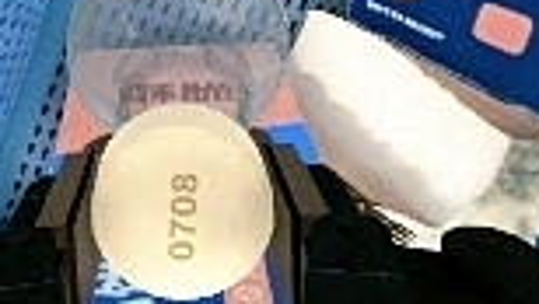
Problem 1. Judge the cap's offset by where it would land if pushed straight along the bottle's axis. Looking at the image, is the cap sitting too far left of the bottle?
Yes
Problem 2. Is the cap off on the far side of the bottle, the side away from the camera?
Yes
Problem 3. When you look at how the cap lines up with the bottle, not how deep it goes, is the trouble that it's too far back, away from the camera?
Yes
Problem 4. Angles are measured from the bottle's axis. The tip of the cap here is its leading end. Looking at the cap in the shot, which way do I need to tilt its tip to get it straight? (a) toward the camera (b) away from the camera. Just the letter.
a
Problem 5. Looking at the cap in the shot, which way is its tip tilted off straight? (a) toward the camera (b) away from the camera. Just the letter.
b
